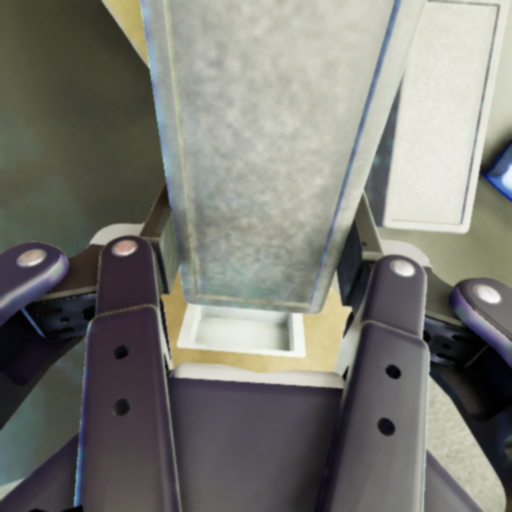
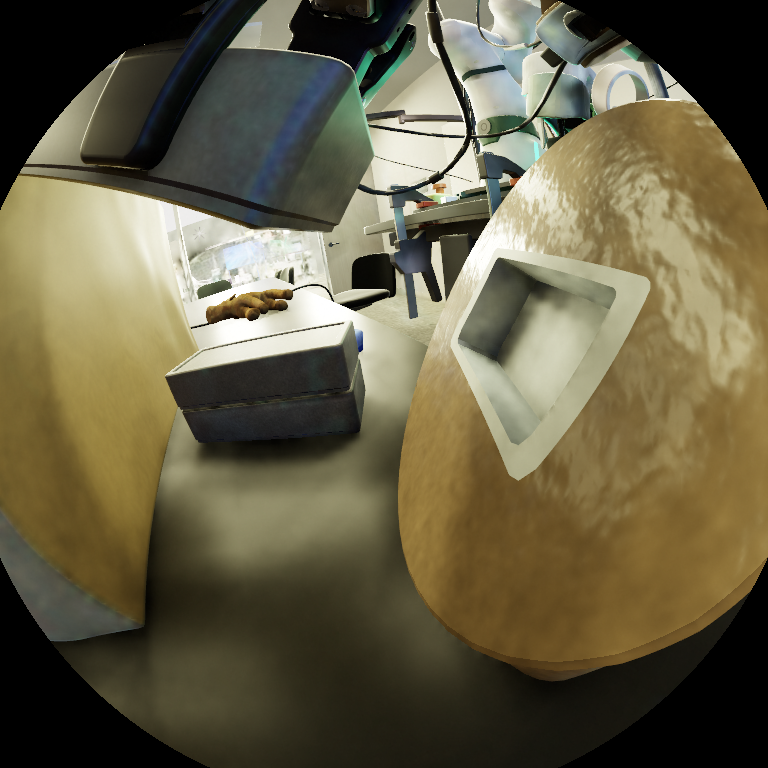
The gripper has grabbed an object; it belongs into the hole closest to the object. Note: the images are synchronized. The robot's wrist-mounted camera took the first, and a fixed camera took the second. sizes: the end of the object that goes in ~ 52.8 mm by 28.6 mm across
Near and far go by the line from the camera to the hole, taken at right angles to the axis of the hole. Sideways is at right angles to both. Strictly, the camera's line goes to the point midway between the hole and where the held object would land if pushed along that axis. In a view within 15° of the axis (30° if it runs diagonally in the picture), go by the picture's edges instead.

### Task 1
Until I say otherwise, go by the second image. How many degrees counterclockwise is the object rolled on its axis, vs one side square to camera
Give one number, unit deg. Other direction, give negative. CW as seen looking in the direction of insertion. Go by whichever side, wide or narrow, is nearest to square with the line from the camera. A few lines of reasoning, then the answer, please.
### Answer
Across its leading end, its midline runs from (314, 232) to (370, 123)
Square to the camera, that would run from (316, 232) to (369, 120)
So it's rolled about 8° counterclockwise
Answer: 8

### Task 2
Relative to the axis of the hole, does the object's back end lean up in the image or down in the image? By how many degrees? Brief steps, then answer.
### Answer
Leading end at (341, 175)
30 mm back along its center line: (229, 144)
If it were straight, that would be at (225, 151)
The difference has a component of 8.2 px up in the image
At about 4.03 px/mm, that's 8.2 / 4.03 = 2.0 mm
Its back end leans asin(2.0 / 30) = 4° that way, so its leading end points down in the image
Answer: Up, 4°

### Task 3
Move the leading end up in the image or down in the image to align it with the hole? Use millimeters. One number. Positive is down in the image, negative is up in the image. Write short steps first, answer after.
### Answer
Leading end at (341, 175), hole at (508, 323)
Gap along the axis ≈ 45.6 mm
Pushed straight in, it lands at (530, 262)
Its miss has a component of 63.9 px up in the image
Scale that way ≈ 4.29 px/mm
Offset = 63.9 / 4.29 = 14.9 mm
Answer: 14.9

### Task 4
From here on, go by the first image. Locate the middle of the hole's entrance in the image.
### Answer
(243, 323)

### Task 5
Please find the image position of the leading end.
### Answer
(254, 283)

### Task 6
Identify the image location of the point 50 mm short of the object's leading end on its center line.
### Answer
(264, 174)

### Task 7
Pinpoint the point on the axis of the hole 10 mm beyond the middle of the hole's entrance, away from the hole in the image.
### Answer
(244, 311)

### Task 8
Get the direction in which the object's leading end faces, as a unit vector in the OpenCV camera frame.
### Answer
[-0.06, 0.72, 0.69]

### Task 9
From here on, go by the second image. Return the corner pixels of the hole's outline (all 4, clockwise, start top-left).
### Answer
(497, 256), (620, 289), (516, 454), (455, 340)

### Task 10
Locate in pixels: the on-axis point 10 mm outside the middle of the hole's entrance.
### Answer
(470, 303)

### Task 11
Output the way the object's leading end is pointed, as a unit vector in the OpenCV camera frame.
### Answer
[0.90, 0.40, 0.18]

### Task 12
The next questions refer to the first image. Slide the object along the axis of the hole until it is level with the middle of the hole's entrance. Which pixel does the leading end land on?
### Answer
(249, 348)

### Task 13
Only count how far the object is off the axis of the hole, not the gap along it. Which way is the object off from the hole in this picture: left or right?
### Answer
right

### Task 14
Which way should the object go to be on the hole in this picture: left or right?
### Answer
left
